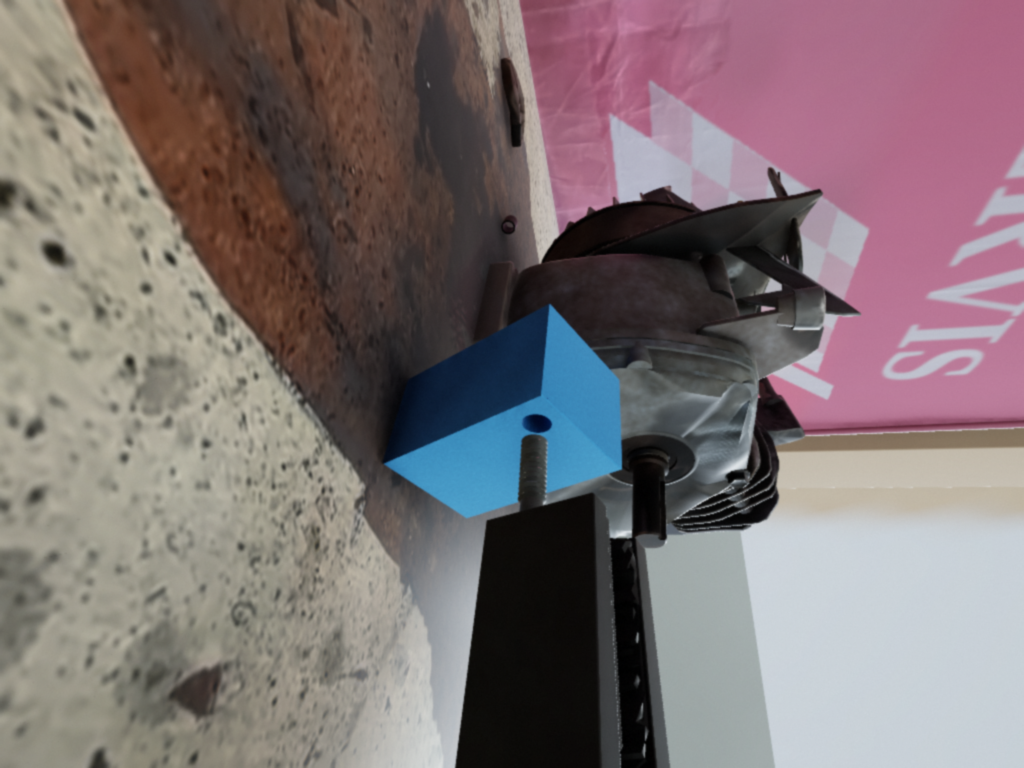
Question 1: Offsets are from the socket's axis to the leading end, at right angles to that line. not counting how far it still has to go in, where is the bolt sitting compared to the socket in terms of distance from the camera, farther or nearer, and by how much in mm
nearer, 8.7 mm

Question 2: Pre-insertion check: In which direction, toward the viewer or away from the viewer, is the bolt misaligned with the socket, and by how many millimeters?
Toward the viewer, 8.7 mm

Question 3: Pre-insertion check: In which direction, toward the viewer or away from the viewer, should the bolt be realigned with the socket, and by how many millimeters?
Away from the viewer, 8.7 mm

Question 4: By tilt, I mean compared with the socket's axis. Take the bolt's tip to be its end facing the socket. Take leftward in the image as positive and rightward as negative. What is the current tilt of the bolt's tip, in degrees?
2.5°

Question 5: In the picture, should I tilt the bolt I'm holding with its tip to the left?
No
